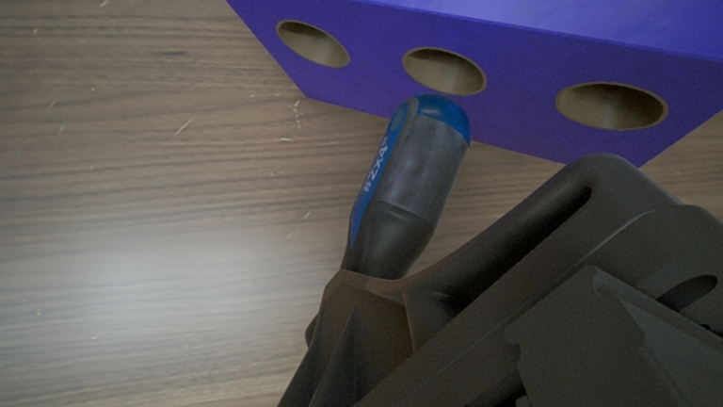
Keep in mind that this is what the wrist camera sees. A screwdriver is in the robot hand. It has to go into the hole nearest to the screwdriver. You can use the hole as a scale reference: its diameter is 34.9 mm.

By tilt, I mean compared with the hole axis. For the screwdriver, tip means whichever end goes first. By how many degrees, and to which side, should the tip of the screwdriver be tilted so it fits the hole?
2° to the left
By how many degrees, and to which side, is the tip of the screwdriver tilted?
2° to the right
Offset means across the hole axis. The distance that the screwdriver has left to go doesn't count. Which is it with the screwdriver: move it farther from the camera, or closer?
Move it farther from the camera, 4.6 mm.
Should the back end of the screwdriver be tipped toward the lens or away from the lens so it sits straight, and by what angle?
Away from the lens, 3°
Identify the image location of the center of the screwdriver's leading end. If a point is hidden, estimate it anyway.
[442, 101]
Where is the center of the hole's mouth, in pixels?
[443, 73]
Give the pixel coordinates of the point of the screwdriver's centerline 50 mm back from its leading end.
[397, 209]
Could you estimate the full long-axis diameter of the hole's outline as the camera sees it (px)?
81 px
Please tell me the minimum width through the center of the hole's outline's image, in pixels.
39 px
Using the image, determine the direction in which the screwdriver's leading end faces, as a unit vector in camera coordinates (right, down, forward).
[0.39, -0.91, 0.16]
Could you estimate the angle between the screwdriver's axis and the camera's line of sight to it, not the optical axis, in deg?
63°
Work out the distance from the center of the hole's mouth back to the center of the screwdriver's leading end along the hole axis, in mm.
14.1 mm
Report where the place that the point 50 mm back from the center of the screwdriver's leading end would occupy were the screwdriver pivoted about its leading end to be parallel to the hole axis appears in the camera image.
[402, 212]
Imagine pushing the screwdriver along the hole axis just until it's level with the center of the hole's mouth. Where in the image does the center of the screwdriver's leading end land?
[453, 71]
